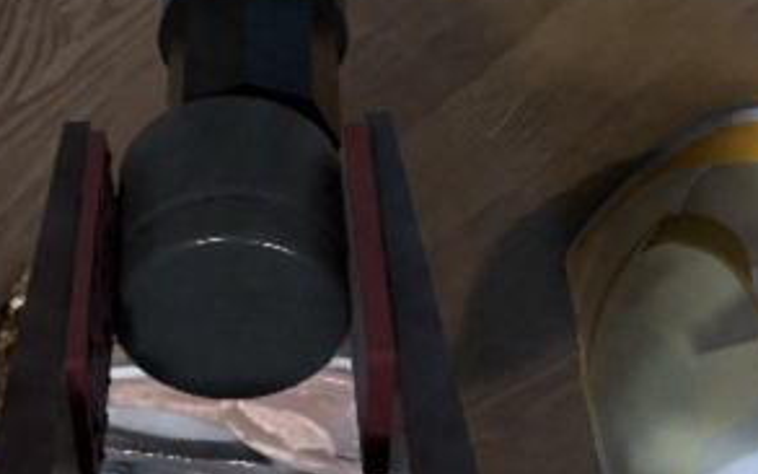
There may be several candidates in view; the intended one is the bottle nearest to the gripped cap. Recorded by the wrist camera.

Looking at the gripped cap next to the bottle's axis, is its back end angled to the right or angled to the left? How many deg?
Right, 1°

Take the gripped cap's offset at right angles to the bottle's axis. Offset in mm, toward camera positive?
2.9 mm

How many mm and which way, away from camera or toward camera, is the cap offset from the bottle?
2.9 mm toward the camera.

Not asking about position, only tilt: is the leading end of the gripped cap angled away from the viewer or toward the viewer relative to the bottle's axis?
Away

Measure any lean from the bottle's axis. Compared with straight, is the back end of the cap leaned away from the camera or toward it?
Toward the camera
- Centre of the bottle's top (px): x=251, y=149
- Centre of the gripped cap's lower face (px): x=230, y=186
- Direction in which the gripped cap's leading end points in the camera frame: [-0.02, -0.64, 0.76]
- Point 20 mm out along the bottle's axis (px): x=250, y=254
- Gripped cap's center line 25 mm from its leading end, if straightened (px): x=227, y=330
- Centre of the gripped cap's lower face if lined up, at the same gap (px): x=251, y=201
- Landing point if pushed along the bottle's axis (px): x=231, y=134
